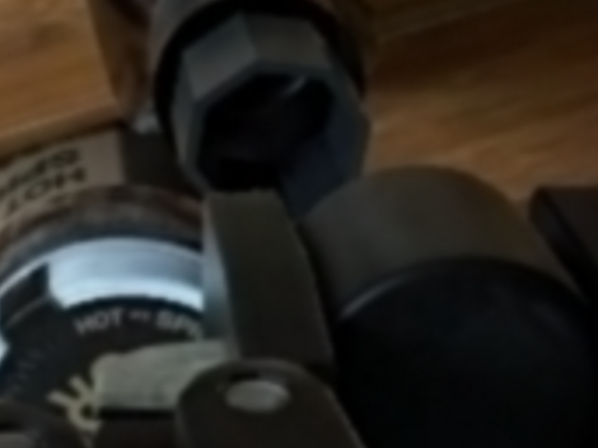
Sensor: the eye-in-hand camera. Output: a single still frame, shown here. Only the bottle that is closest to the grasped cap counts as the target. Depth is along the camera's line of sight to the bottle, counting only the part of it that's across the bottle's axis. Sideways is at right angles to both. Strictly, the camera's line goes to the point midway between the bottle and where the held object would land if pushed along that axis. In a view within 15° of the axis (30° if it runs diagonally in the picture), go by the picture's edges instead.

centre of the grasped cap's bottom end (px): (408, 288)
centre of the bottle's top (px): (276, 147)
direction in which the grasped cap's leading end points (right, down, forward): [-0.01, -0.38, 0.93]
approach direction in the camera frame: [0.00, -0.39, 0.92]
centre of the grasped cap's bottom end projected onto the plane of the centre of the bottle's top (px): (349, 148)
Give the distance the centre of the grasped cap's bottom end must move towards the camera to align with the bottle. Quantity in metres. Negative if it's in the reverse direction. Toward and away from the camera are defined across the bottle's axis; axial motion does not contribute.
0.0032
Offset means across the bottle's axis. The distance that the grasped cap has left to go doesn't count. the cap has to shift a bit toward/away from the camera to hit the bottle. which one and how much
toward, 3.2 mm
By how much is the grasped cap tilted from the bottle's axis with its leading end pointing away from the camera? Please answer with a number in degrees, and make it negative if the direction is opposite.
0.5
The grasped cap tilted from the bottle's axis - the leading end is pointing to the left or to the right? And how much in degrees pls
left, 0.6°
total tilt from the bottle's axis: 0.8°
